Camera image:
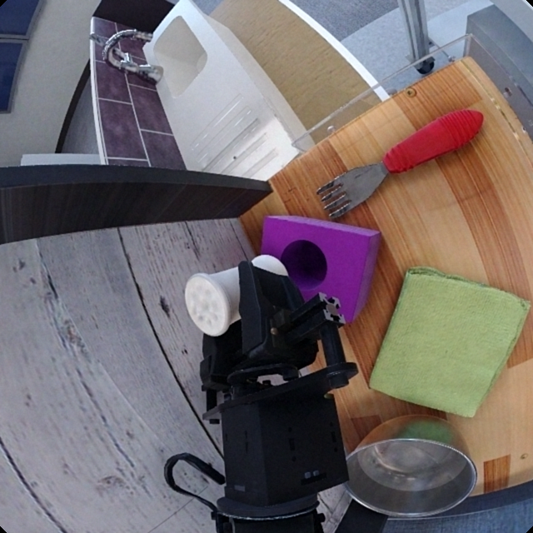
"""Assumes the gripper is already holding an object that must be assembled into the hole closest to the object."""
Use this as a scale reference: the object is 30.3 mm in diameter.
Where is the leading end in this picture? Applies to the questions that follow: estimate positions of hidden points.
(268, 279)
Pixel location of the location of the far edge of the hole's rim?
(282, 274)
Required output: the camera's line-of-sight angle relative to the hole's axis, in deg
28°
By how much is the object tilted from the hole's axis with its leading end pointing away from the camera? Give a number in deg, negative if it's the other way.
-3
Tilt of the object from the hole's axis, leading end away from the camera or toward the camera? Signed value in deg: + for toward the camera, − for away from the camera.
3
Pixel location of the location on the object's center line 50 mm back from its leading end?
(204, 305)
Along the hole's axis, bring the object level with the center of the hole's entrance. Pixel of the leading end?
(285, 273)
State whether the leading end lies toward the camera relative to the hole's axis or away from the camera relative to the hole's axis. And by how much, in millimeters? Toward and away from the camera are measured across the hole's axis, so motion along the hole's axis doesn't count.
away, 14 mm
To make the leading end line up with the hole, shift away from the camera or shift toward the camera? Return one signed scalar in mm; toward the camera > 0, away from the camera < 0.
14
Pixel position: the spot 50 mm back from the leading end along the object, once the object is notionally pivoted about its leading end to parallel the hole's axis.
(207, 303)
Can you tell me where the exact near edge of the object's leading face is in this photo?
(288, 271)
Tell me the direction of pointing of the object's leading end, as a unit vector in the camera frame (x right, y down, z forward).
[0.59, -0.20, 0.78]
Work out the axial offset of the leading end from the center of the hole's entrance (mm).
20 mm
